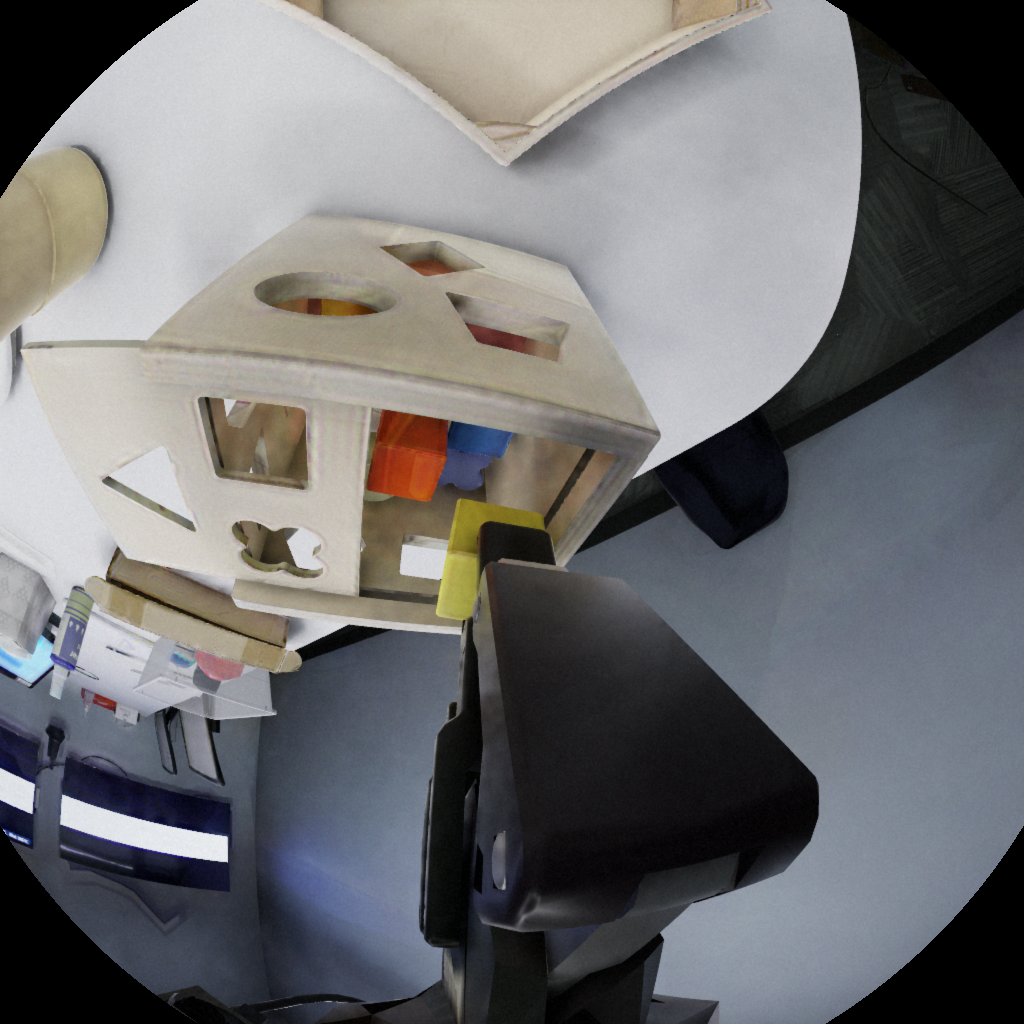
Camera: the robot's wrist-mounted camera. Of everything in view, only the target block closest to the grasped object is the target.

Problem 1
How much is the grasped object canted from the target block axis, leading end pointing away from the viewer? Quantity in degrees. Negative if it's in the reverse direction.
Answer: 17

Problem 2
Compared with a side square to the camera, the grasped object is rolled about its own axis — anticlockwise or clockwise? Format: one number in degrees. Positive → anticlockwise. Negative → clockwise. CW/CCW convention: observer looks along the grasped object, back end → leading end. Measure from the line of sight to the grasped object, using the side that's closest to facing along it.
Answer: -9

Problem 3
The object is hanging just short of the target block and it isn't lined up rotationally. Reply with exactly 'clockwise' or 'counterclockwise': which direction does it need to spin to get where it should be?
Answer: clockwise

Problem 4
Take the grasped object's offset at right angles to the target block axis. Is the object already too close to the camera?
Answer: Yes

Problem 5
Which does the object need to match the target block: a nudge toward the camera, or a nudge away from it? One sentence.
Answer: It needs a nudge away from the camera.

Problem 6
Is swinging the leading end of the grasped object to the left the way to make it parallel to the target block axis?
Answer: Yes

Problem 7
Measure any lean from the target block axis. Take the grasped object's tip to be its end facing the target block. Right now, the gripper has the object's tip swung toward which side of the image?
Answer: Right

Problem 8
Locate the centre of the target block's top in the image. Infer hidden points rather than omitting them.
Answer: [481, 431]

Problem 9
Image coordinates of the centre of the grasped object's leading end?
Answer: [492, 538]

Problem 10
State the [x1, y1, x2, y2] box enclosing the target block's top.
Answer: [442, 400, 523, 459]

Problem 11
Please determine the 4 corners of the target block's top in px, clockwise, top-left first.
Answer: [458, 400], [523, 414], [501, 459], [442, 448]

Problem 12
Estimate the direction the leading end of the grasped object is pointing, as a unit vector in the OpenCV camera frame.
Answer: [0.00, -0.58, 0.81]

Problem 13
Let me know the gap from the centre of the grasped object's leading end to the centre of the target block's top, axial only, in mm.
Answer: 59.7

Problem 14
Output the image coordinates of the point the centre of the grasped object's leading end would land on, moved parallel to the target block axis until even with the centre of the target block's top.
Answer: [485, 429]
